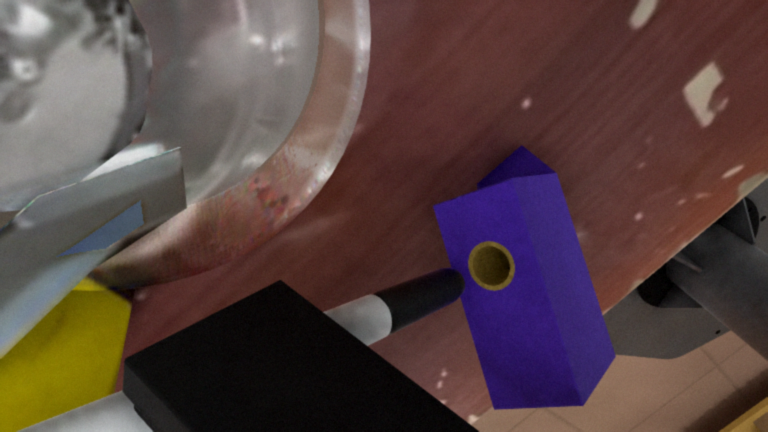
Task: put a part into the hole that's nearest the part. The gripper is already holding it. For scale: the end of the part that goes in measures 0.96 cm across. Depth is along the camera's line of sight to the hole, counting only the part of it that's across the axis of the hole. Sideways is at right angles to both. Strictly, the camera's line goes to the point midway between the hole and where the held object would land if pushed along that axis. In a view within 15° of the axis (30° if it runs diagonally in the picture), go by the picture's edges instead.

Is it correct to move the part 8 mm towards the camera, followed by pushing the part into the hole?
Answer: Not yet. Tilt the part's rear end 8.8° towards the camera, pivoting on its leading end. Then make that move, and slide it straight in.
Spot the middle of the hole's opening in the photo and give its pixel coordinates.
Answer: (490, 265)
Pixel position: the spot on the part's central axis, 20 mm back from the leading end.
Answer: (403, 304)
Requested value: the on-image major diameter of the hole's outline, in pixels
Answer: 41
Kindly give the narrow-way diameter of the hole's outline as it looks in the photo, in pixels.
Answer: 36
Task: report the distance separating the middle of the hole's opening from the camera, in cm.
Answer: 13.3 cm
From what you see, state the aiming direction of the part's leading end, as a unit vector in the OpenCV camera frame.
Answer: [0.69, -0.17, 0.70]
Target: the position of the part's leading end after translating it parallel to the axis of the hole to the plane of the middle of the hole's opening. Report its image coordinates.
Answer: (467, 275)
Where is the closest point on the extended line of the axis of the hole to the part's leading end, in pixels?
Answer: (478, 271)
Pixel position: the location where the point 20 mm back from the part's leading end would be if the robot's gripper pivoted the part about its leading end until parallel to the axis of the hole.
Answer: (412, 300)
